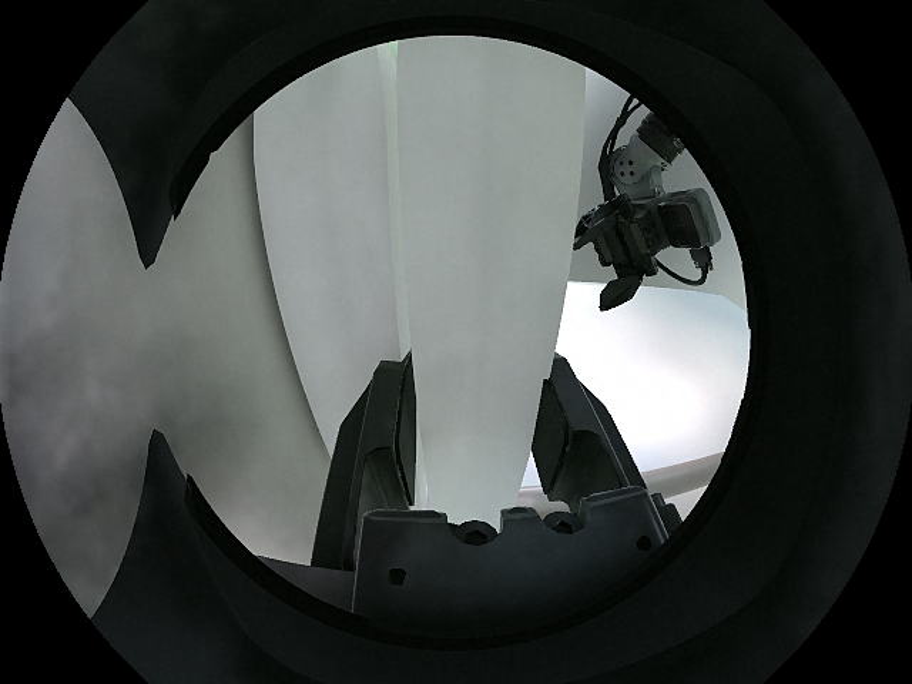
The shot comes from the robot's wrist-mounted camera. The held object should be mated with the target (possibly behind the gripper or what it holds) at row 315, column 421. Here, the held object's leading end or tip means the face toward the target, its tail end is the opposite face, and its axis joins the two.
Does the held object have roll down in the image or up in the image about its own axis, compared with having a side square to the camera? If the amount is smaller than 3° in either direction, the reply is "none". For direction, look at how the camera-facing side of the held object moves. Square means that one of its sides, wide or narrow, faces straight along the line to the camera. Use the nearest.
Down
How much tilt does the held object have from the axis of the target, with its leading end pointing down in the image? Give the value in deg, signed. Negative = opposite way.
1
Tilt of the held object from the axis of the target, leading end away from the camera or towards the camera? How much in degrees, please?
0°
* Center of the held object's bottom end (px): [425, 300]
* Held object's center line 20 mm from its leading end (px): [471, 299]
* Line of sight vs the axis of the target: 86°
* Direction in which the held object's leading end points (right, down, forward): [-1.00, 0.02, -0.04]
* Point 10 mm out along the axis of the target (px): [441, 315]
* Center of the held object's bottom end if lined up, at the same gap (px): [427, 315]
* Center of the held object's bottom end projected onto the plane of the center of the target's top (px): [417, 300]
